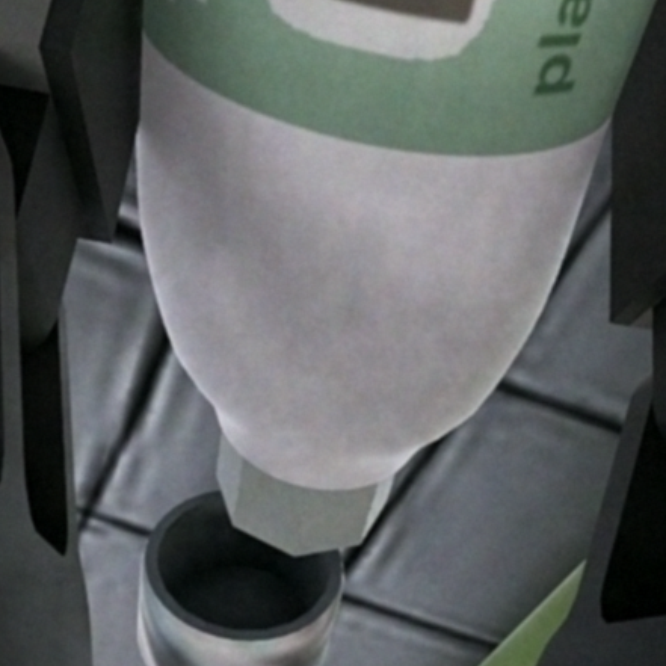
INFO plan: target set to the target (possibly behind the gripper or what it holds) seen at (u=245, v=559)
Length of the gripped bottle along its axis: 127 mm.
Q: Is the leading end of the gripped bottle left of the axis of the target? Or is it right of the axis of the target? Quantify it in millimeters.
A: 5 mm right
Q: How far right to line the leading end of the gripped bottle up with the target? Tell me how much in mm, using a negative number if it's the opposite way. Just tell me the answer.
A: -5
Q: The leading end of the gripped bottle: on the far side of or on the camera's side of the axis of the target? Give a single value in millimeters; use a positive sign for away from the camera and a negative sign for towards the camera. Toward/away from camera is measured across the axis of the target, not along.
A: 1
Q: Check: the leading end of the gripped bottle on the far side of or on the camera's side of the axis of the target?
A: Far side
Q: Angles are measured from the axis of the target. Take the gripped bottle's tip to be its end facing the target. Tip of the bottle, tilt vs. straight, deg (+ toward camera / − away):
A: -3.8°
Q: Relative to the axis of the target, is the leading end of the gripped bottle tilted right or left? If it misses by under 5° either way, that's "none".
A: none
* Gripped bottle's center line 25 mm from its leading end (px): (334, 321)
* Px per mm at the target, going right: 8.1
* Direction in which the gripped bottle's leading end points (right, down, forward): [-0.17, 0.74, 0.65]
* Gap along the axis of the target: 13 mm
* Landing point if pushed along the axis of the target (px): (289, 560)
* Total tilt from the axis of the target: 3.8°
